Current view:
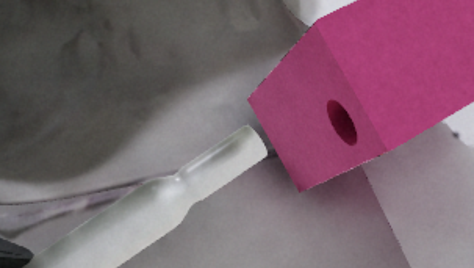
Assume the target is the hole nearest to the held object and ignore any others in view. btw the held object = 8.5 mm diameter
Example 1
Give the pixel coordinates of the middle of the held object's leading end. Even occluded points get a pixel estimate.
[258, 139]

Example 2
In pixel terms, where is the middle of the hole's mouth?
[341, 122]

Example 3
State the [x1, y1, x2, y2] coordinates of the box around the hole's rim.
[326, 99, 357, 145]

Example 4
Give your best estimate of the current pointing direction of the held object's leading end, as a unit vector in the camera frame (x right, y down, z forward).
[0.81, -0.55, 0.23]

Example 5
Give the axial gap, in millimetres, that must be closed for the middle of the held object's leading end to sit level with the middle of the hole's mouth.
17.8 mm

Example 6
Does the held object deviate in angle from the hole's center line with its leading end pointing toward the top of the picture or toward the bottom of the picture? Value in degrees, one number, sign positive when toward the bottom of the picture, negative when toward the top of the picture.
-5

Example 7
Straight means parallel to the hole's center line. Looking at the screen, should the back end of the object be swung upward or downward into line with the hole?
upward

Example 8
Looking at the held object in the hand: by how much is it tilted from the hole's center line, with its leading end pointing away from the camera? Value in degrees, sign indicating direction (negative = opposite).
-9

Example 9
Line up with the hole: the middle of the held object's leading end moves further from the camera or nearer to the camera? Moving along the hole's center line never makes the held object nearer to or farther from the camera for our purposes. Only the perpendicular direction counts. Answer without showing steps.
further

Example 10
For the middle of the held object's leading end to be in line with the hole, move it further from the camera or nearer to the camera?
further
